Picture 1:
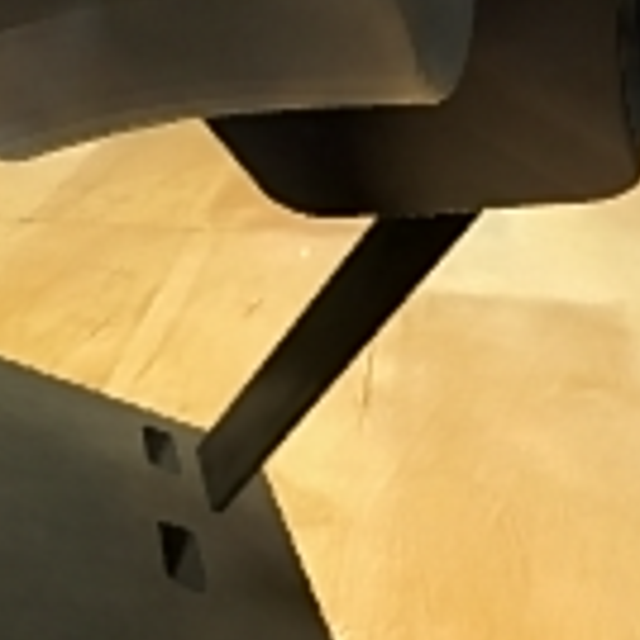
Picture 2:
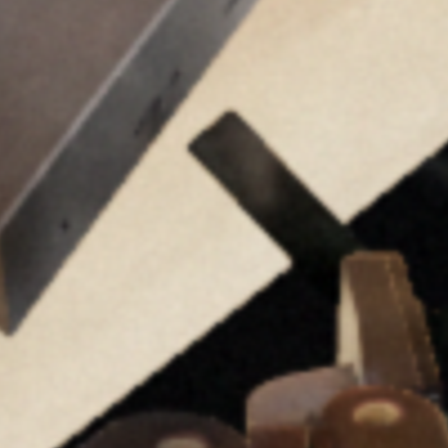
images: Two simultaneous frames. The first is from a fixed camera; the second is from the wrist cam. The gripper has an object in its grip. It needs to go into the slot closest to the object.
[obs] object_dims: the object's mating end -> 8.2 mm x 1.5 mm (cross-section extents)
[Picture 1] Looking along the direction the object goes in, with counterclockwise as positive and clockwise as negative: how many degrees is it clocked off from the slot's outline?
12°
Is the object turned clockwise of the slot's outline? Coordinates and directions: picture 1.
No.
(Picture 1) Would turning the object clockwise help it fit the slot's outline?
Yes.
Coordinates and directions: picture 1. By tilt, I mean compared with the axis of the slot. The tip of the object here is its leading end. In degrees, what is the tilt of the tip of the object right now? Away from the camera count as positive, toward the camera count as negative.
+10°
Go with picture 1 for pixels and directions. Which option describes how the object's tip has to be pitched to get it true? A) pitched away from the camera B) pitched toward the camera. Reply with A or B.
B
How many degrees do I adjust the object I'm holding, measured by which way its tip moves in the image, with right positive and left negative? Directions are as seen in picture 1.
10°
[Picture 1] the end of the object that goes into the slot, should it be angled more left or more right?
right
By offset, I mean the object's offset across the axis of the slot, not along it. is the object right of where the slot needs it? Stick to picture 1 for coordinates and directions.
no
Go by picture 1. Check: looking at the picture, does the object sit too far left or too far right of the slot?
Too far left
